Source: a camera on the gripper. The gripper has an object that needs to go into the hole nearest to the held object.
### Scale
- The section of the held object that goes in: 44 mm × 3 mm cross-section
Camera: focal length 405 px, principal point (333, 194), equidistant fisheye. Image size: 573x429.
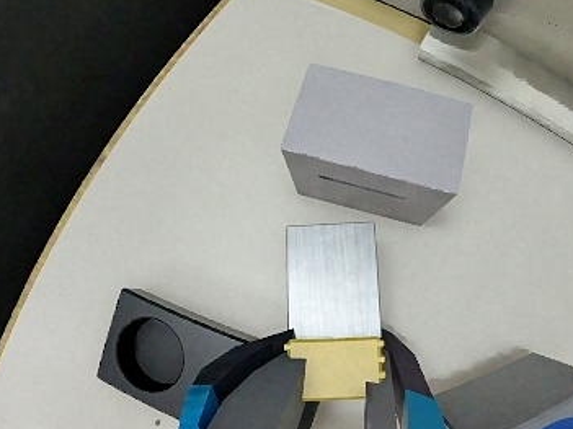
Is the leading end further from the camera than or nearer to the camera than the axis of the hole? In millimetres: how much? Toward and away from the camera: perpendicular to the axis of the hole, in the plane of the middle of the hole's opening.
Hard to tell from this view: somewhere between 9.0 mm nearer and 4.0 mm further. A closer look or another angle would help.

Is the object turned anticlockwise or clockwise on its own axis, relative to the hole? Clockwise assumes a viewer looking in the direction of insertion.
Anticlockwise

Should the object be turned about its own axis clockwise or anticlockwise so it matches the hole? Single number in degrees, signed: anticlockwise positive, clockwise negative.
-4

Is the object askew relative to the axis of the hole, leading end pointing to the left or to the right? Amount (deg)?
17° left

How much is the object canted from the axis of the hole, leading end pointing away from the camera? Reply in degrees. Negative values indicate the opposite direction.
+7

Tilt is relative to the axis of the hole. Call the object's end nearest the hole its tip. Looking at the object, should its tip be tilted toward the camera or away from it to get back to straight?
toward

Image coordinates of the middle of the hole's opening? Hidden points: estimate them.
(362, 187)

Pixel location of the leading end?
(330, 224)

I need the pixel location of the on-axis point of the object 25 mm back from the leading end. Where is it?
(332, 273)

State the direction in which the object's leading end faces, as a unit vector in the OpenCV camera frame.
[-0.04, -0.94, 0.35]

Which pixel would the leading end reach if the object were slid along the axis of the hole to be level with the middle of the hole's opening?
(342, 181)

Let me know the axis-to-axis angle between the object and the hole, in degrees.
19
